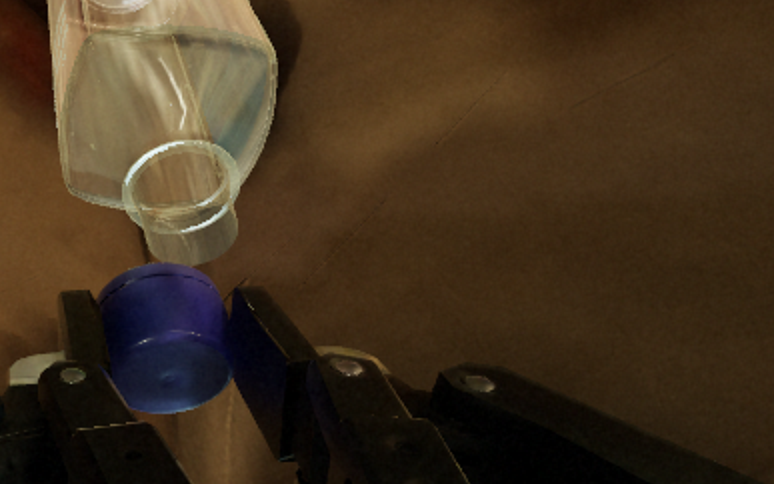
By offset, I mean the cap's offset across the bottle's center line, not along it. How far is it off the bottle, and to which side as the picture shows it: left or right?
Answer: 12.4 mm to the left
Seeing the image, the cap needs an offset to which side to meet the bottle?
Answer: The right
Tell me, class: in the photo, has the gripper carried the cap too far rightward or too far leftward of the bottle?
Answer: It has carried it too far leftward.
